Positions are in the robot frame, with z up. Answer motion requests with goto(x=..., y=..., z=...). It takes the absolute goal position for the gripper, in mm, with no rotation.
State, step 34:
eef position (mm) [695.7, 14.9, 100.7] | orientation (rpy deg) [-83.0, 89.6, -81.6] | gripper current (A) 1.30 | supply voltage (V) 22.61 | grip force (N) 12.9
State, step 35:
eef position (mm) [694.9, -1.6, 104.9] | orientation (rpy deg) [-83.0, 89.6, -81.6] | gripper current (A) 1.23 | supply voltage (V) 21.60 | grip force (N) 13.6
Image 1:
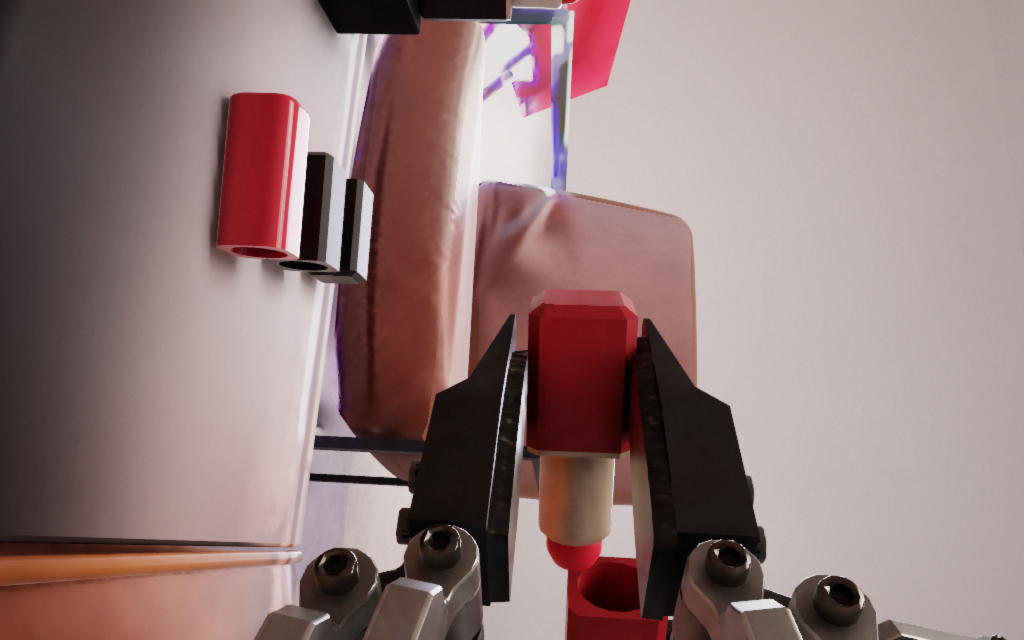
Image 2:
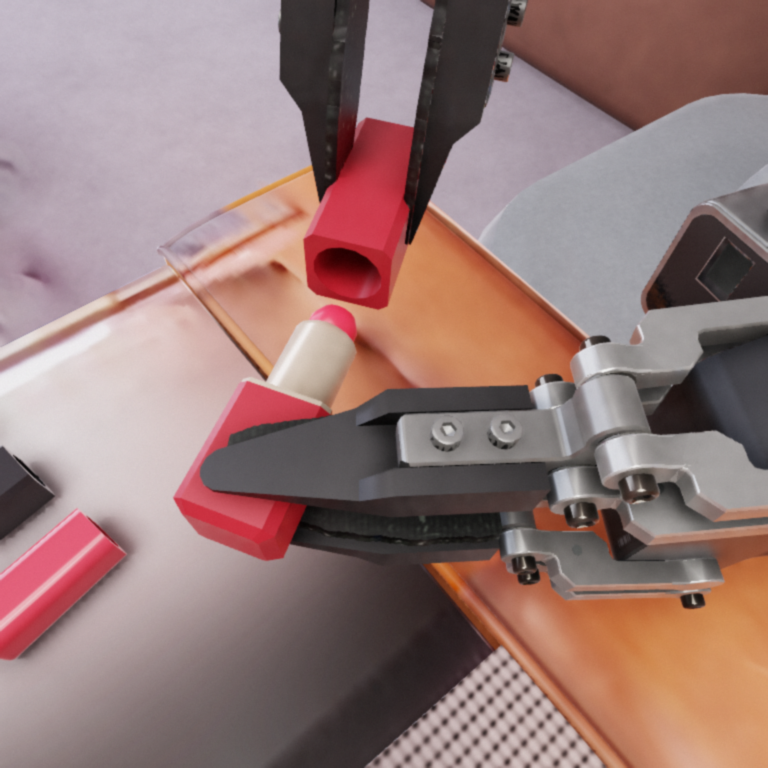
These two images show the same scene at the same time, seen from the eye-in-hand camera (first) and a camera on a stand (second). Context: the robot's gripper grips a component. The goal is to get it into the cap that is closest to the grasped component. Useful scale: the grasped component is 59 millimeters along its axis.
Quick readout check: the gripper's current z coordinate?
104.9 mm
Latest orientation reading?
[-83.0, 89.6, -81.6]
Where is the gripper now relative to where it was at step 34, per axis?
[-0.8, -16.5, 4.2]
